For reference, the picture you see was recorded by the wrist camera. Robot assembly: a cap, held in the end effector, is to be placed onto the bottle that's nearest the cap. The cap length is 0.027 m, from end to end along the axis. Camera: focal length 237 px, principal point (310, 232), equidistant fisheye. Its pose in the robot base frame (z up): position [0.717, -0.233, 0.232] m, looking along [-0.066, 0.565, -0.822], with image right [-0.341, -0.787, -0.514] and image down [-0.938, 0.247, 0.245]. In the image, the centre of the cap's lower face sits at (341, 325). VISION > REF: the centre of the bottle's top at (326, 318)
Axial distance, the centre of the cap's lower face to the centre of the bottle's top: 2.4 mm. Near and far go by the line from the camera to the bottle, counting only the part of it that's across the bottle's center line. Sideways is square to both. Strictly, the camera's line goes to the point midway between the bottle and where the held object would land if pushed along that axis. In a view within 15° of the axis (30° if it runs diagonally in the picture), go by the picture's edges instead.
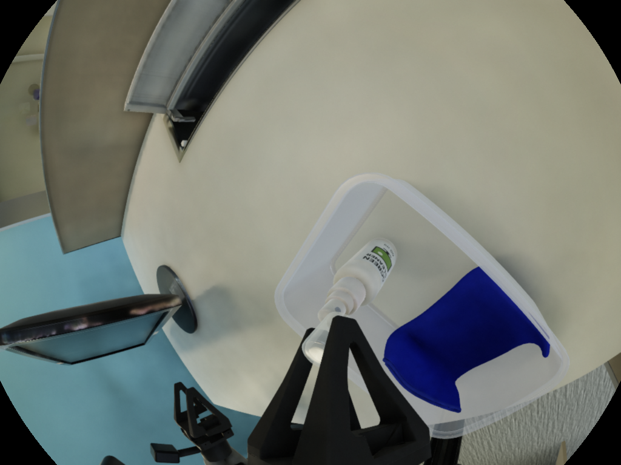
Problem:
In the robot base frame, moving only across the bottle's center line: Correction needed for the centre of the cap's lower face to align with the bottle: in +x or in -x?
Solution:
+x

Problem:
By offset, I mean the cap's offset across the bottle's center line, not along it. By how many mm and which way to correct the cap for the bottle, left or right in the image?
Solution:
9.8 mm left

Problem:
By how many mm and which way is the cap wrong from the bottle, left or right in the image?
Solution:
9.8 mm right

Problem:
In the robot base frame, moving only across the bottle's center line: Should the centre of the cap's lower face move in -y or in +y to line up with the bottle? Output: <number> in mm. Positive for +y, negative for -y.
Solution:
10.2

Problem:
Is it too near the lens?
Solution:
Yes

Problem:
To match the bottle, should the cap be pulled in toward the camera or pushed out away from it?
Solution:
Pushed out

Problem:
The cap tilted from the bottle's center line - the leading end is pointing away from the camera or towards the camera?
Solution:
towards

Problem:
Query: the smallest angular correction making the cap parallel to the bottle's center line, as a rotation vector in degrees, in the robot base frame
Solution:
[2, 3, 0]

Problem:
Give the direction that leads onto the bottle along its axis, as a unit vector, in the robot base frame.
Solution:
[0.00, 0.00, -1.00]

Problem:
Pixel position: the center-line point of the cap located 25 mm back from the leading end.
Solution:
(320, 353)

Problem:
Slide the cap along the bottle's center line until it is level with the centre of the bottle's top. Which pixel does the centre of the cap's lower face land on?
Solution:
(343, 323)

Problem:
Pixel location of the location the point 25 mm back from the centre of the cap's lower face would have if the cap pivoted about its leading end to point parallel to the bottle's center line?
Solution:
(320, 352)

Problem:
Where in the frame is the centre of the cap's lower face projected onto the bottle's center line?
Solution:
(324, 320)
